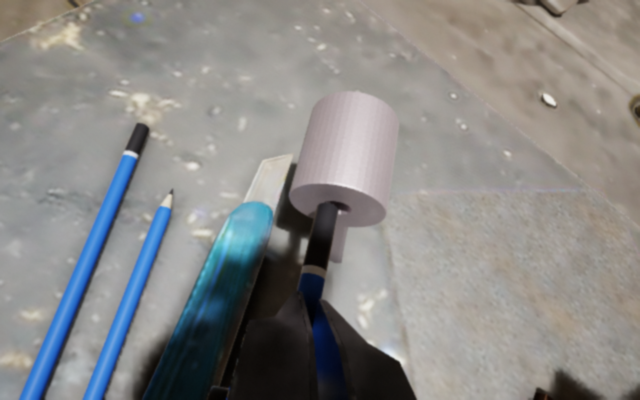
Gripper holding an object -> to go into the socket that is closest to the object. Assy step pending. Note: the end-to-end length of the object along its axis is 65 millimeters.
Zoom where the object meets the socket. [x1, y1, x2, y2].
[260, 140, 420, 300]
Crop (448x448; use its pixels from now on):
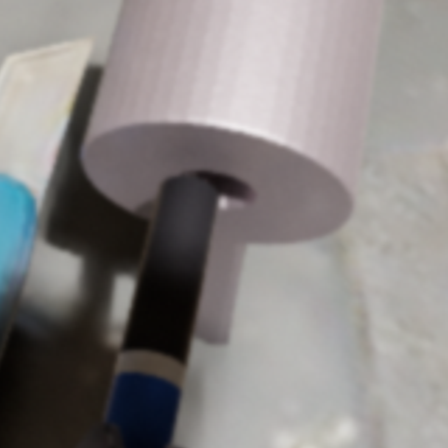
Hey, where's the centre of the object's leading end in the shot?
[191, 183]
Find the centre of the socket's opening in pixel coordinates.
[214, 190]
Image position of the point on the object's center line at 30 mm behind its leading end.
[139, 422]
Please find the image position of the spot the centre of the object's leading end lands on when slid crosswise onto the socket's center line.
[211, 208]
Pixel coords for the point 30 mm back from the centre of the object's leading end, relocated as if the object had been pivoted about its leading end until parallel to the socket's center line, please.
[137, 431]
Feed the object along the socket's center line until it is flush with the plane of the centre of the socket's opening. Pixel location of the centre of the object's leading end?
[196, 164]
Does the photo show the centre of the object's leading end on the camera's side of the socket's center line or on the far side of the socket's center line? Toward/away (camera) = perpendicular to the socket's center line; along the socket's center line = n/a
Camera's side
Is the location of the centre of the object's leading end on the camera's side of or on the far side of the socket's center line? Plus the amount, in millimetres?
Camera's side, 6.6 mm
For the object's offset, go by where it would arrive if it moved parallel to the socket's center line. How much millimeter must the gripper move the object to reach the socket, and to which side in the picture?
3.0 mm to the right
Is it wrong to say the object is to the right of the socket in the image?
Yes
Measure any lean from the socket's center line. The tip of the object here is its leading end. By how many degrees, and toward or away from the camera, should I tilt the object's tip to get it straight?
7.7 degrees, toward the camera.
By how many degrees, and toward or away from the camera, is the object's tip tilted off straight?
7.7 degrees, away from the camera.
